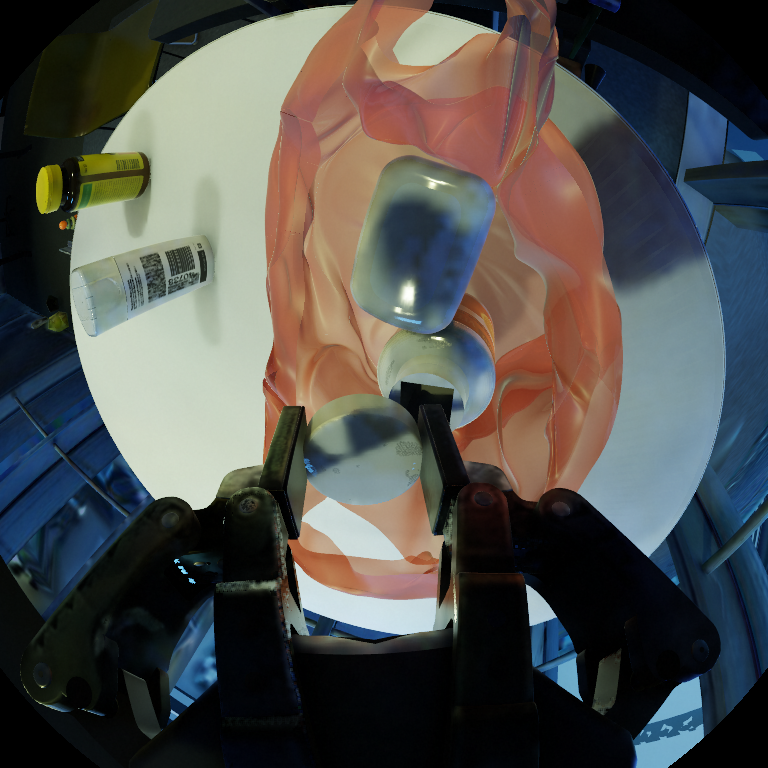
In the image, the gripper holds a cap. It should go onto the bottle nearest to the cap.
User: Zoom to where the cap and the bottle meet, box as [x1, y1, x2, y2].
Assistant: [230, 280, 510, 560]
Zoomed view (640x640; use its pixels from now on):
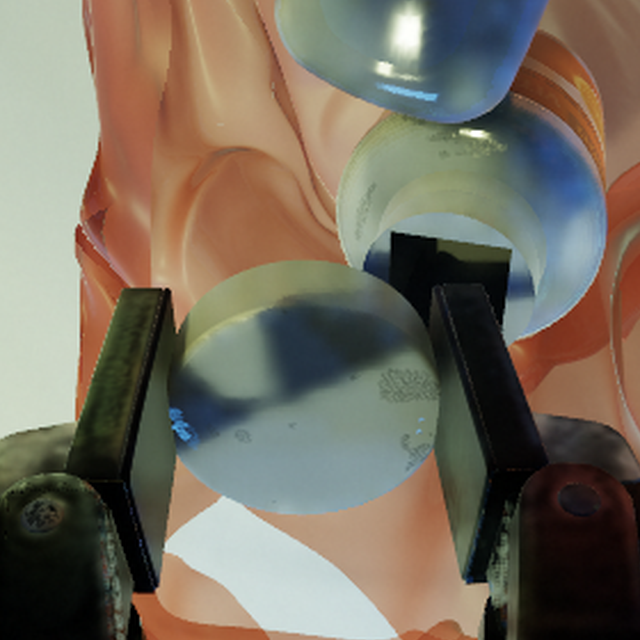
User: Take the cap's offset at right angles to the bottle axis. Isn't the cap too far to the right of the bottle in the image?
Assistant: No
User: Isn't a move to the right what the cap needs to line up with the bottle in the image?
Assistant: Yes
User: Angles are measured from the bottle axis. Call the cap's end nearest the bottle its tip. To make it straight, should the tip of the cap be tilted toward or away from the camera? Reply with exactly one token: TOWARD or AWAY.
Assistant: TOWARD
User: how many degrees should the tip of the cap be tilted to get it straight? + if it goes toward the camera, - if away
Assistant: +9°
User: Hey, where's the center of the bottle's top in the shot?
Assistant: (446, 291)
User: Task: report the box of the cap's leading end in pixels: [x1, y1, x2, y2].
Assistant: [171, 259, 432, 466]
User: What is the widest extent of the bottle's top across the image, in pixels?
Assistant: 177 px
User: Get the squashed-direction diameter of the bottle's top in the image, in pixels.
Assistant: 144 px
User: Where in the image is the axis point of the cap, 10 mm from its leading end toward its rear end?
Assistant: (304, 418)
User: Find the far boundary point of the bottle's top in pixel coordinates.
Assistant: (416, 353)
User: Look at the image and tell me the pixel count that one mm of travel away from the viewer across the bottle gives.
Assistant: 4.7
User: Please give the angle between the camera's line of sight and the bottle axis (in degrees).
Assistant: 35 degrees
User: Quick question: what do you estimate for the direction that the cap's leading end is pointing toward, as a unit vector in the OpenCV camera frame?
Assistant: [-0.08, -0.47, 0.88]
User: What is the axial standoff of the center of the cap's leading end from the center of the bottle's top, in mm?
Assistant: 29 mm
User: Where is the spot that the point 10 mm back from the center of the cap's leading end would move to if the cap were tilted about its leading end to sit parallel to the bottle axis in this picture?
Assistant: (278, 417)
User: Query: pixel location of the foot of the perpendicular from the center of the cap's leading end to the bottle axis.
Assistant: (409, 397)
